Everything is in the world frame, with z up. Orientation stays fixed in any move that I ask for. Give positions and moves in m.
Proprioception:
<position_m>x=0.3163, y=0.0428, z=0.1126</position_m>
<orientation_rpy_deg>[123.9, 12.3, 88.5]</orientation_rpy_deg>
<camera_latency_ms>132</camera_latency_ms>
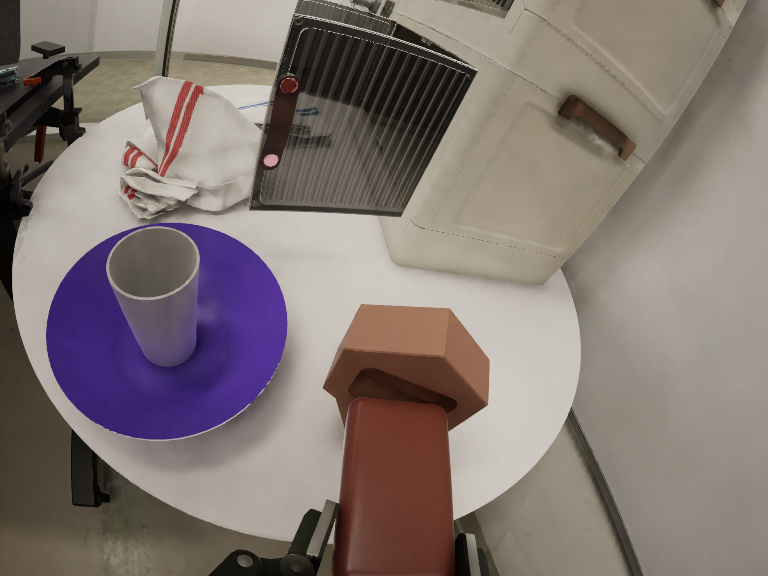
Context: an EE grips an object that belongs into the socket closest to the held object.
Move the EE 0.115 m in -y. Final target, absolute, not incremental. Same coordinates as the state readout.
x=0.3163, y=-0.0722, z=0.1126
